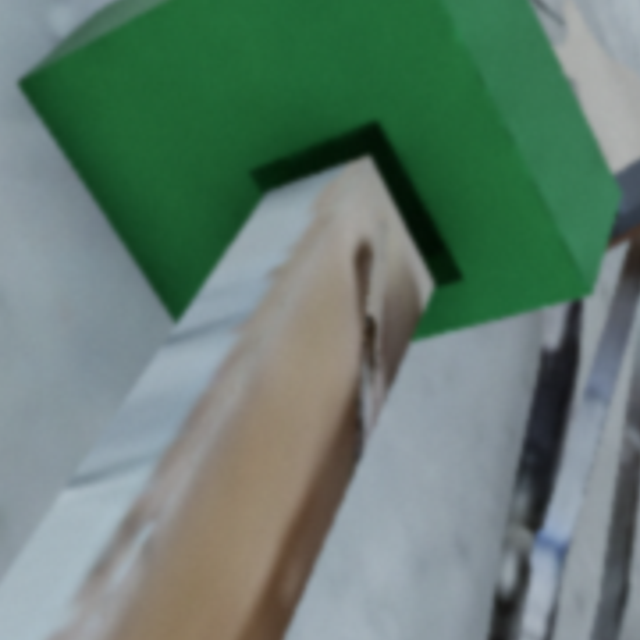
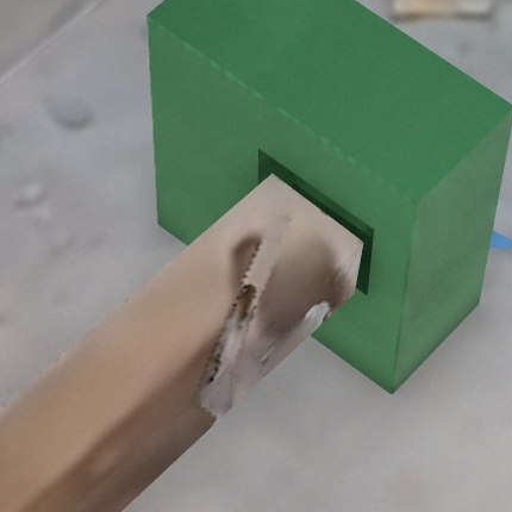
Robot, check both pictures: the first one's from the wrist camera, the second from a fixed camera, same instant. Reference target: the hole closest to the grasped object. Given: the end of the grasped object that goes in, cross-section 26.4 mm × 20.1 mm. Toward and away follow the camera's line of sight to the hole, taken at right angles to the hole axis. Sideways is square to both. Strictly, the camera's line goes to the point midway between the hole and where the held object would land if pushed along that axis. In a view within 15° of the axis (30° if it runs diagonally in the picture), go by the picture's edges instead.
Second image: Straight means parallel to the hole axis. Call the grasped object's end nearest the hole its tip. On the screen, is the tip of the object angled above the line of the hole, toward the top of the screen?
No
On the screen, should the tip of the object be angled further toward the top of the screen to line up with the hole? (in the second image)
Yes
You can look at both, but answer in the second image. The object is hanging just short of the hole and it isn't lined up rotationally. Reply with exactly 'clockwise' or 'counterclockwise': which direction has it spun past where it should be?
clockwise
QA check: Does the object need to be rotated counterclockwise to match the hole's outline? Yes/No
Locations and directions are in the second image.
Yes
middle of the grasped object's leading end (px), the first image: [351, 236]
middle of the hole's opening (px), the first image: [355, 224]
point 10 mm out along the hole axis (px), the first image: [337, 255]
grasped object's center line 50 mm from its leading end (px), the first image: [248, 403]
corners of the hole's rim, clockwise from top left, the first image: [248, 171], [377, 119], [465, 279], [335, 317]
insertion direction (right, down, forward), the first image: [0.42, -0.60, 0.68]
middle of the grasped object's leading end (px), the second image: [315, 232]
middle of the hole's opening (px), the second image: [313, 223]
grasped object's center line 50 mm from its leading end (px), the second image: [151, 371]
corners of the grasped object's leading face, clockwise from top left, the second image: [274, 171], [363, 242], [355, 293], [269, 223]
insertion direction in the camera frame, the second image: [0.61, -0.62, 0.49]
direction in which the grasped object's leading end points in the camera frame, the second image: [0.64, -0.58, 0.50]
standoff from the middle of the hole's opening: 1 mm
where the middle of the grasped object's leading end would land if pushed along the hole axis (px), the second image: [318, 229]
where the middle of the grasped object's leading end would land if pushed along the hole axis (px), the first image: [353, 233]
